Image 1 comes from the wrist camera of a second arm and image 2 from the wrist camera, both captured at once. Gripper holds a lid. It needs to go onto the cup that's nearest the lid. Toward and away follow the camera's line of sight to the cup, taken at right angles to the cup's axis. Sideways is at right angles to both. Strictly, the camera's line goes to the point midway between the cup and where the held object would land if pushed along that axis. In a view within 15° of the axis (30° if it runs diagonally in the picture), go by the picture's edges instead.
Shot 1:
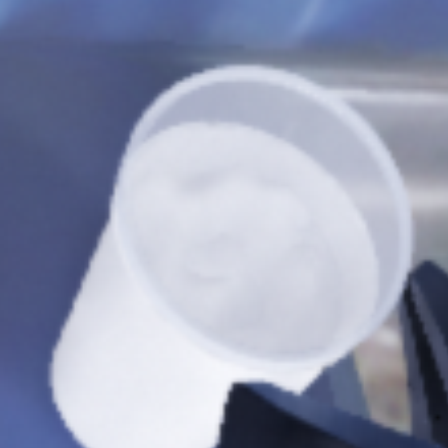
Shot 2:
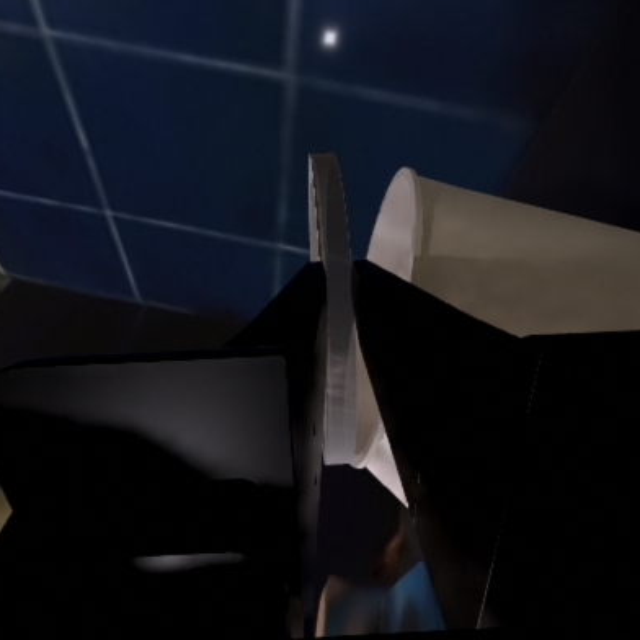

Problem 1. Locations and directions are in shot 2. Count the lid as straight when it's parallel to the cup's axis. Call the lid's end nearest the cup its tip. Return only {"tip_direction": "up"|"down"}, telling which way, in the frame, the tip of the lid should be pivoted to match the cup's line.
{"tip_direction": "down"}
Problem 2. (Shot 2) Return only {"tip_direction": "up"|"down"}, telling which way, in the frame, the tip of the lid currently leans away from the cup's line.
{"tip_direction": "up"}
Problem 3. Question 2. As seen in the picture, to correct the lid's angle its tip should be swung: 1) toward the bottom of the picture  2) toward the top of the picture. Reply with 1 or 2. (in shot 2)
1
